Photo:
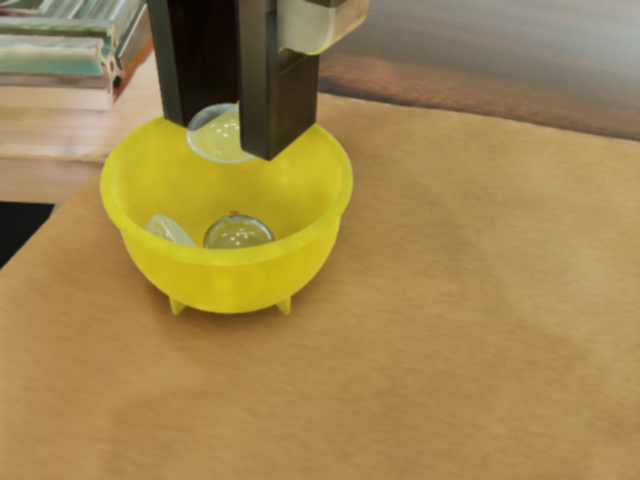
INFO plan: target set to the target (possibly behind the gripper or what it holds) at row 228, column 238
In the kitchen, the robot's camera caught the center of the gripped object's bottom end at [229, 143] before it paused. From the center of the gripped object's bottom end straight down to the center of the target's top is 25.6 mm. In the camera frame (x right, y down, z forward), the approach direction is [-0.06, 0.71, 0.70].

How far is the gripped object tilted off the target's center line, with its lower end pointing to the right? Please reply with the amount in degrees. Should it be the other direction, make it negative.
0
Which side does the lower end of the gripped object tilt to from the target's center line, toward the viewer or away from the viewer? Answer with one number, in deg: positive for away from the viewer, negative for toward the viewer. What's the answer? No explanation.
0
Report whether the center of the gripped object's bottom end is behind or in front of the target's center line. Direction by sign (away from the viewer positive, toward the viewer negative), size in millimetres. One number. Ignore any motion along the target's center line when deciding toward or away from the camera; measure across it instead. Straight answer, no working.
+3.2
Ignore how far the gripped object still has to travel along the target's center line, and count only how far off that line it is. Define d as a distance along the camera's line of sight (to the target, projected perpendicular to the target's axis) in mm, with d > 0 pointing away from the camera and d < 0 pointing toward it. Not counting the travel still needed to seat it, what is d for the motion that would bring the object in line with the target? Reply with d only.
-3.2
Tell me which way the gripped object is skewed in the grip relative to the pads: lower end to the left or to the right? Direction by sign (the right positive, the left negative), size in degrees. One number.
-1
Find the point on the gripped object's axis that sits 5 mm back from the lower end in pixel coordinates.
[228, 125]
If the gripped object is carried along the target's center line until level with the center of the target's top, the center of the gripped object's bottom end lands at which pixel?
[235, 220]
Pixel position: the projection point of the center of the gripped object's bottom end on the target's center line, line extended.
[233, 150]
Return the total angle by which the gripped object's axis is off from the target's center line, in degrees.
0
